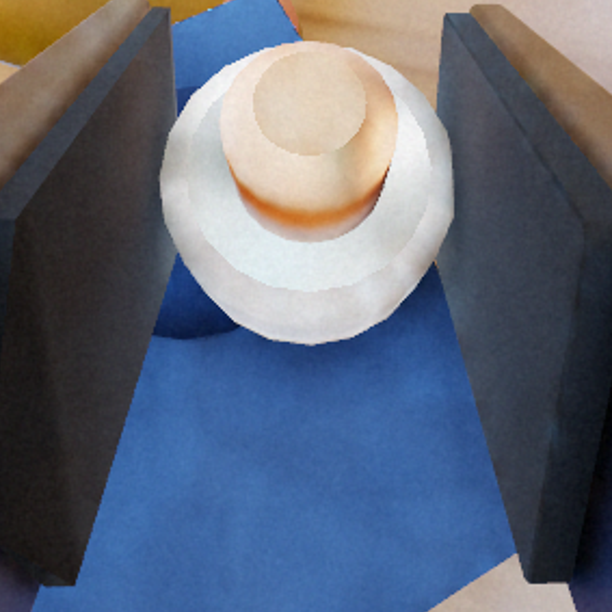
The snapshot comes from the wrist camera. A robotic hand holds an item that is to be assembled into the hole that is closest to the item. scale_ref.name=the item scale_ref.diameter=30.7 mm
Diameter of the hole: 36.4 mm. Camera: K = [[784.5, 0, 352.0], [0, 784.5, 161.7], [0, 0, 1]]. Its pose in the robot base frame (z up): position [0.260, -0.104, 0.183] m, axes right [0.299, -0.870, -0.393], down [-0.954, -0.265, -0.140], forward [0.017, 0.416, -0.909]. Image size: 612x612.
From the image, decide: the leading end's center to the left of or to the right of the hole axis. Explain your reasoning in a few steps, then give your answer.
Leading end at [309, 218], hole at [191, 205]
Gap along the axis ≈ 10.1 mm
Pushed straight in, it lands at [308, 240]
Its miss has a component of 109.0 px to the right
Scale that way ≈ 7.34 px/mm
Offset = 109.0 / 7.34 = 14.9 mm
=> Right
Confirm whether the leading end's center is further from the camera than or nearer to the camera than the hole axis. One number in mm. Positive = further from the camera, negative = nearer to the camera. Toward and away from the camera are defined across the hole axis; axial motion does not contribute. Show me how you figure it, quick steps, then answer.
Leading end at [309, 218], hole at [191, 205]
Gap along the axis ≈ 10.1 mm
Pushed straight in, it lands at [308, 240]
Its miss has a component of 57.4 px nearer to the camera
Scale that way ≈ 6.94 px/mm
Offset = 57.4 / 6.94 = 8.3 mm
=> -8.3
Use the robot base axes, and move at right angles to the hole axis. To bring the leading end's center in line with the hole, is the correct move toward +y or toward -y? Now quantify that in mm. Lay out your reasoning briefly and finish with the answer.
Move to the right ≈ -14.8 mm, along [0.47, -0.74, -0.48]
Move further from the camera ≈ 8.3 mm, along [0.81, 0.58, -0.10]
y: -14.8 × -0.74 + 8.3 × 0.58 = 15.8 mm
=> 15.8 mm +y
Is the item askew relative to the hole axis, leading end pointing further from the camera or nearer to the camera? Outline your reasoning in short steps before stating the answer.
Leading end at [309, 218]
30 mm back along its center line: [309, 130]
If it were straight, that would be at [314, 116]
The difference has a component of 12.1 px nearer to the camera
At about 10.26 px/mm, that's 12.1 / 10.26 = 1.2 mm
Its tail end leans asin(1.2 / 30) = 2° that way, so its leading end points further from the camera
=> Further
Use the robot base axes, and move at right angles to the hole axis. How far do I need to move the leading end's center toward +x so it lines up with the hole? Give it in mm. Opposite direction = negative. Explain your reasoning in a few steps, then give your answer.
Move to the right ≈ -14.8 mm, along [0.47, -0.74, -0.48]
Move further from the camera ≈ 8.3 mm, along [0.81, 0.58, -0.10]
x: -14.8 × 0.47 + 8.3 × 0.81 = -0.2 mm
=> -0.2
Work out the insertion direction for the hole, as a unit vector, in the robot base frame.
[-0.36, 0.34, -0.87]
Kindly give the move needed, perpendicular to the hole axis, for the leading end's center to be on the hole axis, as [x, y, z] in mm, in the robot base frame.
[-0.3, 15.8, 6.4]
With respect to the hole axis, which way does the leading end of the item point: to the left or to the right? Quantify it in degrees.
1 deg right
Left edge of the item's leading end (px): [185, 243]
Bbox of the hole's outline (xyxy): [55, 87, 322, 337]
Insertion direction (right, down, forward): [-0.06, 0.37, 0.93]
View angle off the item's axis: 15 deg
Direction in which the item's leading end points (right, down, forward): [-0.05, 0.33, 0.94]
